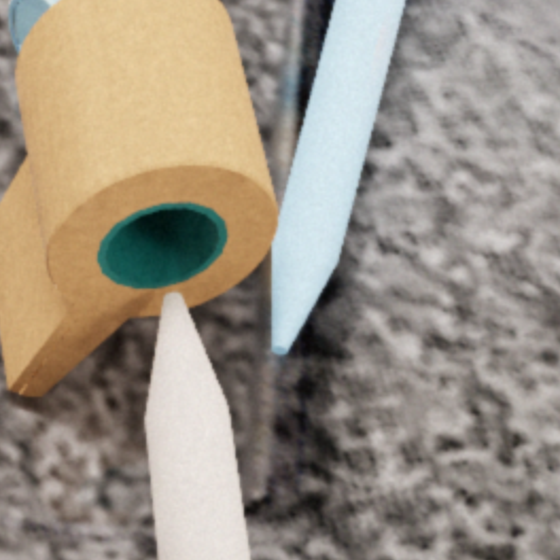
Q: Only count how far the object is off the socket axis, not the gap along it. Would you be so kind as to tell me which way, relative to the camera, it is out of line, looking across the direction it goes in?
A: Away from the camera

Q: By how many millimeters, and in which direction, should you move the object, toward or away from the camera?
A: 8 mm toward the camera

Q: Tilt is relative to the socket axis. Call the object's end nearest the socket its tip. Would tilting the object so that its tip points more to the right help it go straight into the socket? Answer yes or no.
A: no
